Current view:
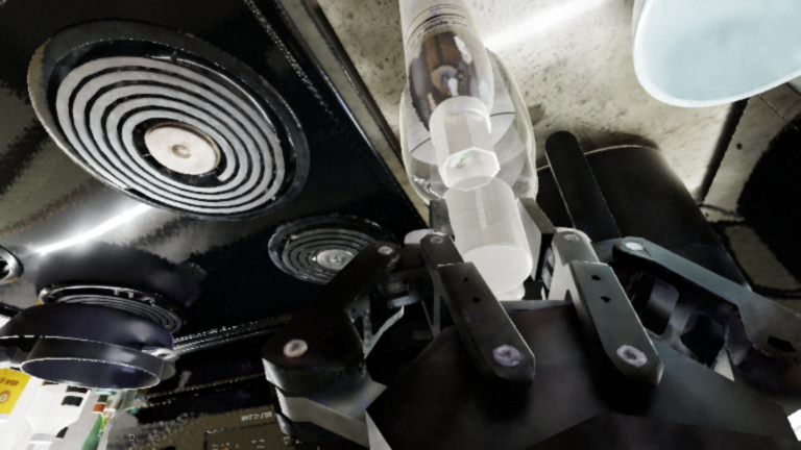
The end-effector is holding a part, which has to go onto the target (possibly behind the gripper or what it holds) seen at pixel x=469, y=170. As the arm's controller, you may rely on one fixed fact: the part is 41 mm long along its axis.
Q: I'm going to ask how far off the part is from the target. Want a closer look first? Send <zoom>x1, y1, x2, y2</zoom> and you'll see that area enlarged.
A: <zoom>360, 90, 560, 290</zoom>
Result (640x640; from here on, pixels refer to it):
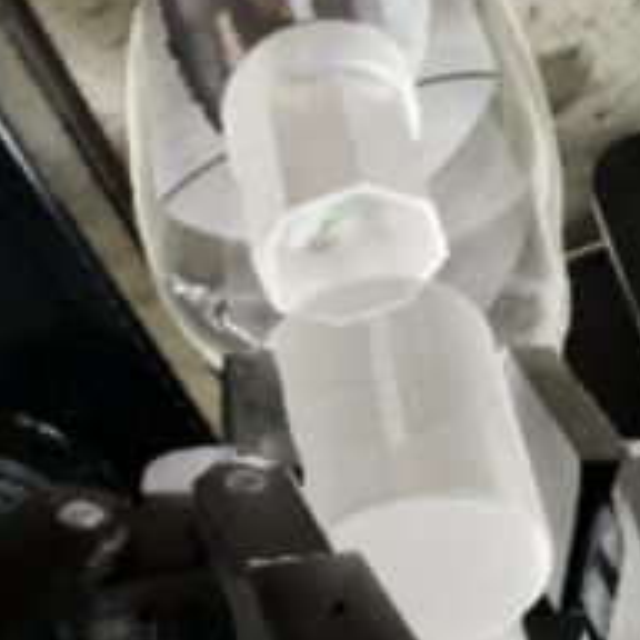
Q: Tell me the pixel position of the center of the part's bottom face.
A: [373, 370]
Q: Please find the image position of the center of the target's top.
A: [350, 259]
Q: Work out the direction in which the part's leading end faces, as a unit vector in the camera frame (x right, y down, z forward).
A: [0.01, -0.70, 0.72]
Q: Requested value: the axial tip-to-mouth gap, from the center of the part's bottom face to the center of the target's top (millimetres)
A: 14.8
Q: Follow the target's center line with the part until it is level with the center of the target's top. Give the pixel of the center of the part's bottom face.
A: [357, 300]
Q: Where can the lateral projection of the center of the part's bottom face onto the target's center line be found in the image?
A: [367, 330]
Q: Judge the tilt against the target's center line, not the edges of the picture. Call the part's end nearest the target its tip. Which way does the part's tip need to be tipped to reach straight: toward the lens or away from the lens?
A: Toward the lens, by 9°.
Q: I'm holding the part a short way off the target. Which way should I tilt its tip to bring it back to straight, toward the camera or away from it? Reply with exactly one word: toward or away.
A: toward
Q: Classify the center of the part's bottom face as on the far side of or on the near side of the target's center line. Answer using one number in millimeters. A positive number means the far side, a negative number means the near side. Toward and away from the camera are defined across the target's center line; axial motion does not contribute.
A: 9.5
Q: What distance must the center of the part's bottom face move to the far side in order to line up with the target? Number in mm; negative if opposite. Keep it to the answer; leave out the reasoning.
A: -9.5
